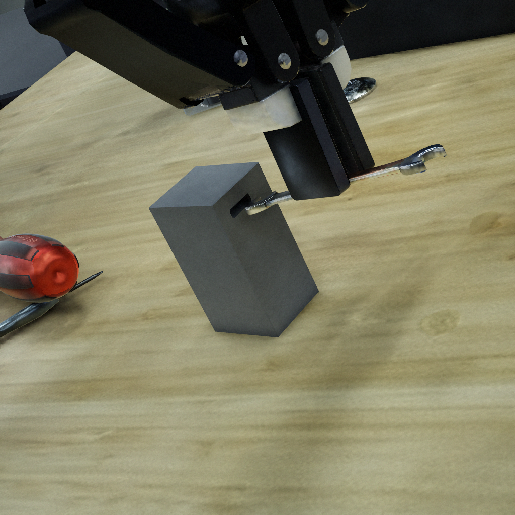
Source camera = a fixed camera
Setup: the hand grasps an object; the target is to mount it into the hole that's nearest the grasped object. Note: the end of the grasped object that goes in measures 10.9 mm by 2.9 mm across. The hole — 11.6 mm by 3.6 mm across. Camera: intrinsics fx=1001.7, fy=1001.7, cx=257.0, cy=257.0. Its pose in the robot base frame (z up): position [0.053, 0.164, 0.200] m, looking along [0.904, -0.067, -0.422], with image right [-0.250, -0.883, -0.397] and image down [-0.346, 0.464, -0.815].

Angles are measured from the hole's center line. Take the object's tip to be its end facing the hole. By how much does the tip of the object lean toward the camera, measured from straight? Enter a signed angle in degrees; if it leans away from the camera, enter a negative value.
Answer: -8°

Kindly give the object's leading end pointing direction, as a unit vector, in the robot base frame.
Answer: [0.82, 0.54, -0.19]

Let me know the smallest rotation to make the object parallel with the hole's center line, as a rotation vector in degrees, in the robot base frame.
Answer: [6, -9, 2]

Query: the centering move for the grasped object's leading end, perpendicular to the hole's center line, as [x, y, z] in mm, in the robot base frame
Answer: [0.1, -0.1, 0.1]

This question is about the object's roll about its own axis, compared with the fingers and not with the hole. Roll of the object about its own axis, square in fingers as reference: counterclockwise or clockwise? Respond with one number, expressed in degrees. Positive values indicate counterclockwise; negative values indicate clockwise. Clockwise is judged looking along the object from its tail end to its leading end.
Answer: +1

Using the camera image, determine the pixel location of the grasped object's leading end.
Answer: [250, 205]

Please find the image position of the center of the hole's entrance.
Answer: [240, 205]

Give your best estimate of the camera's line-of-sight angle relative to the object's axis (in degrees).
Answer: 38 deg

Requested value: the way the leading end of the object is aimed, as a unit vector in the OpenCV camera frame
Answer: [-0.60, 0.12, 0.79]

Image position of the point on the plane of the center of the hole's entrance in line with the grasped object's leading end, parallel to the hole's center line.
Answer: [240, 206]

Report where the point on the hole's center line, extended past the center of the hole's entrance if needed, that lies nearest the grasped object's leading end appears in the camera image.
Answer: [250, 205]
